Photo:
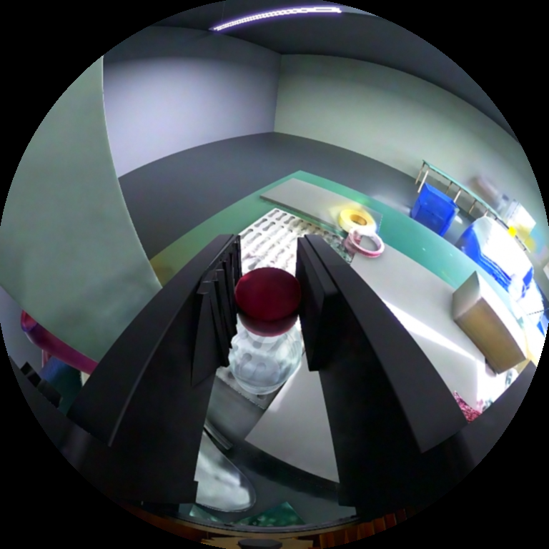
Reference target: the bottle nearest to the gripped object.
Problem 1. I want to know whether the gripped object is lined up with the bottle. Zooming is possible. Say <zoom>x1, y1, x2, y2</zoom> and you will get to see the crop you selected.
<zoom>210, 280, 350, 420</zoom>
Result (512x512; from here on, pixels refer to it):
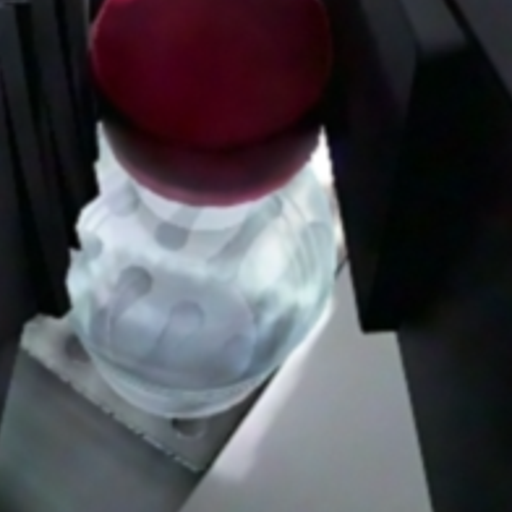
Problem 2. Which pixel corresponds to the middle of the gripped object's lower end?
(212, 110)
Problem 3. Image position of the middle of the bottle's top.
(203, 162)
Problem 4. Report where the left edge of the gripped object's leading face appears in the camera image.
(104, 99)
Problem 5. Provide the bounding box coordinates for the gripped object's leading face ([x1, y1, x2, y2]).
[102, 24, 322, 211]
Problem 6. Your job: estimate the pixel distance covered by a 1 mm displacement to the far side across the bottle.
6.0
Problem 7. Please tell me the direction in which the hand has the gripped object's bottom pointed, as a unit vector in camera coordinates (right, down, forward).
[-0.02, 0.67, 0.74]
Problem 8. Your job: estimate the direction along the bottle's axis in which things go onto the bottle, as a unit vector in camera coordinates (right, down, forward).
[-0.09, 0.65, 0.76]
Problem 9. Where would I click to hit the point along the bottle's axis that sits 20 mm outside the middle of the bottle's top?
(211, 94)
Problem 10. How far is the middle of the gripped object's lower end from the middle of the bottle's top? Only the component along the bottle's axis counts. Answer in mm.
25.8 mm
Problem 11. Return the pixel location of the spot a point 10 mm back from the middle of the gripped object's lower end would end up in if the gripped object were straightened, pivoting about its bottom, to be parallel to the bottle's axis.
(218, 62)
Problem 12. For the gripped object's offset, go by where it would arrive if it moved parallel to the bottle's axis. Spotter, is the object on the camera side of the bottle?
Yes
